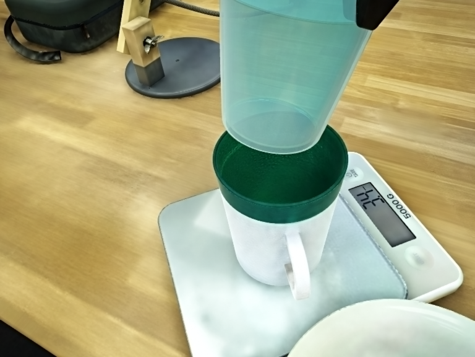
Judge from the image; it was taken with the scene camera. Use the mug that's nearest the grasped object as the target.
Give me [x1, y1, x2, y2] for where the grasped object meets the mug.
[160, 0, 440, 280]
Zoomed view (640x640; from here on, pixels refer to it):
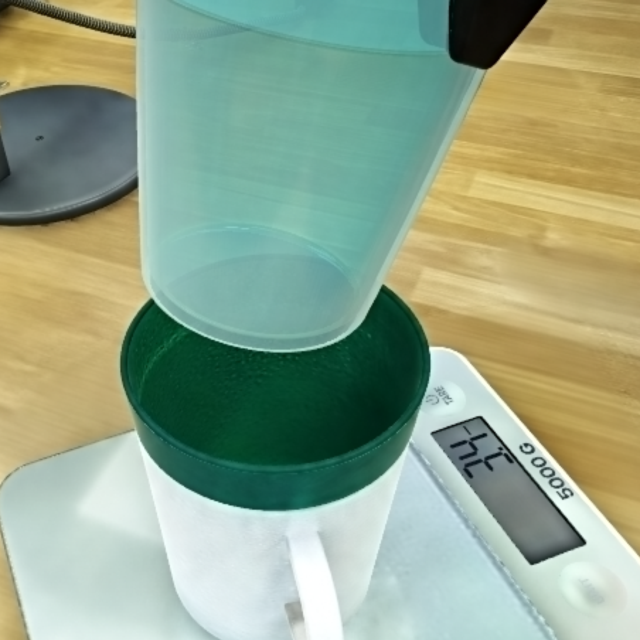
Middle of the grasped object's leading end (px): (254, 285)
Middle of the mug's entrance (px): (272, 348)
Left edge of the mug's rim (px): (126, 349)
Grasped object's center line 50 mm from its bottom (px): (299, 78)
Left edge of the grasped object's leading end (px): (142, 269)
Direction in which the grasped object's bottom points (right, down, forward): [-0.12, 0.75, 0.65]
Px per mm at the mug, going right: 4.1
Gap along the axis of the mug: 10.5 mm
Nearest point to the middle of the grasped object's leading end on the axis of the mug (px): (272, 316)
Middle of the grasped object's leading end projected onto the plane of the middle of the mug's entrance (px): (254, 317)

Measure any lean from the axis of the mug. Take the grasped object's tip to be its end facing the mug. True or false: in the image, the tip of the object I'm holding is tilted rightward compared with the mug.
False

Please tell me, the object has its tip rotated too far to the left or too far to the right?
Too far to the left.

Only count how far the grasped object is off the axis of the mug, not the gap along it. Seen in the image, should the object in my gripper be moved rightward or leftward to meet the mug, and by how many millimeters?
Rightward, 4.3 mm

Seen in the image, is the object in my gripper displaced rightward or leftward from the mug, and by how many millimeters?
Leftward, 4.3 mm

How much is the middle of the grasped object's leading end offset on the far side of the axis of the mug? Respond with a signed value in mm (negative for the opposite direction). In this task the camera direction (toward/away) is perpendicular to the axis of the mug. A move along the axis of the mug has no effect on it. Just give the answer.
11.2

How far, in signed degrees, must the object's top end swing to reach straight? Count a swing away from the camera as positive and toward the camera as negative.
-8°

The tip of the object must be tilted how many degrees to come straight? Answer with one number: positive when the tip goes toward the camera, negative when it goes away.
-8°
